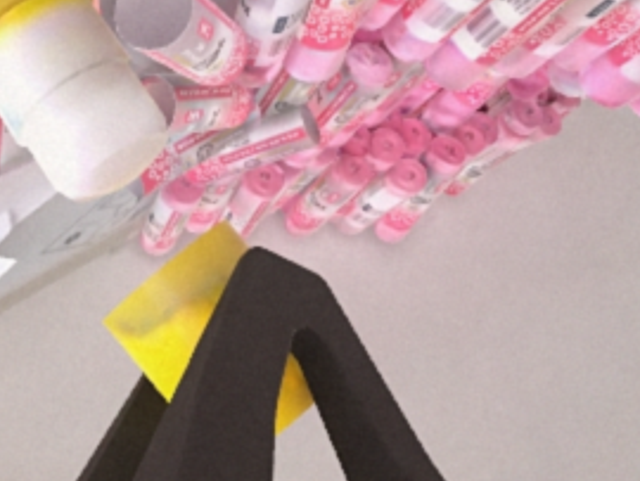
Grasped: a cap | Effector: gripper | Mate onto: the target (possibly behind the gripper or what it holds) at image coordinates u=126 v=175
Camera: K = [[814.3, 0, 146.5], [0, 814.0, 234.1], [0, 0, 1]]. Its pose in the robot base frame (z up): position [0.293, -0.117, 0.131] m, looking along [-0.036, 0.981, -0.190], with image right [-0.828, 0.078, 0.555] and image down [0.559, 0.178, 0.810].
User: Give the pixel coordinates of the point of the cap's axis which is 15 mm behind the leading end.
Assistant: x=225, y=342
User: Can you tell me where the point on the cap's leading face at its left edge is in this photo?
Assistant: x=103, y=322
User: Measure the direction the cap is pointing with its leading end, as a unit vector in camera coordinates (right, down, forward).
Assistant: [-0.64, -0.76, 0.10]
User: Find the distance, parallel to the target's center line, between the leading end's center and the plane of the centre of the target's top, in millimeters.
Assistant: 15.1 mm
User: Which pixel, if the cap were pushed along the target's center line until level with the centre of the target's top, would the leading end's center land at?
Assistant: x=113, y=195
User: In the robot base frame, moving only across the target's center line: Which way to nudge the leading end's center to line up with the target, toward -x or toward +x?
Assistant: -x
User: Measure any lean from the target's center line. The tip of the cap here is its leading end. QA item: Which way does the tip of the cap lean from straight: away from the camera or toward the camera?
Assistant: The tip leans 6° toward the camera.
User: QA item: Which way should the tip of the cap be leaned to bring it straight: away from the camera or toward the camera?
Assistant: The tip should be leaned 6° away from the camera.
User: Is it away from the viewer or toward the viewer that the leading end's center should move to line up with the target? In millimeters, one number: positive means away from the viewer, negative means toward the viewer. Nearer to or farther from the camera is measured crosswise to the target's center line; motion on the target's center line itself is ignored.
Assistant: -5.6
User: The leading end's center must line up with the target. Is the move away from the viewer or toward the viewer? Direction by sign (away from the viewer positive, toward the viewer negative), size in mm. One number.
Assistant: -5.6
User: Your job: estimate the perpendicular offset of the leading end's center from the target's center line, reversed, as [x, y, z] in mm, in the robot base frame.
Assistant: [-3.3, -5.7, 0.0]
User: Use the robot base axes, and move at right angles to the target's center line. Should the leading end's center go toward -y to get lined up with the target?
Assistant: Yes
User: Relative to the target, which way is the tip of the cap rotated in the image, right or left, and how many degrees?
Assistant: Left, 5 degrees
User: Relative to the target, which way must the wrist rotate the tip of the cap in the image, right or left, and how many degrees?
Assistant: Right, 5 degrees
